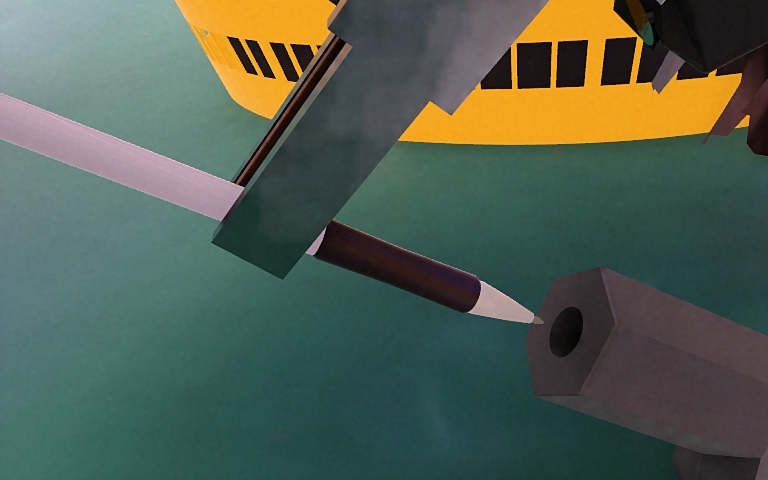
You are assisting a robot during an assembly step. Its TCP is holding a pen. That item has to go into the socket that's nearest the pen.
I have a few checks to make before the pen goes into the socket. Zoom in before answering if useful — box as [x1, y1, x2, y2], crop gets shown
[440, 210, 630, 400]
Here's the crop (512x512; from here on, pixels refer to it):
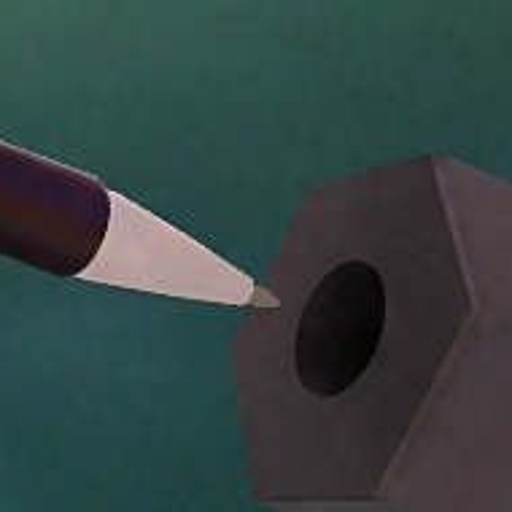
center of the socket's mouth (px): (338, 328)
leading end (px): (277, 303)
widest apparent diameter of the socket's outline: 143 px
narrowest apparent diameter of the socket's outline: 81 px
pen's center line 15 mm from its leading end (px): (133, 249)
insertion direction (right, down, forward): [0.89, 0.35, 0.28]
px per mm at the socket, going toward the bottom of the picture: 11.8
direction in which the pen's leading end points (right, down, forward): [0.89, 0.35, 0.29]
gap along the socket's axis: 1.9 mm
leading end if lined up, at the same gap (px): (319, 321)
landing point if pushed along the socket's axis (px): (295, 310)

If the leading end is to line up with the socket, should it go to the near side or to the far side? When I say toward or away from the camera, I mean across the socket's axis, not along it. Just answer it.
near side

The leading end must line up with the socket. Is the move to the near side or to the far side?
near side

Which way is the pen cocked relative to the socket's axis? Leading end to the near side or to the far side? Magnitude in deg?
1° to the far side
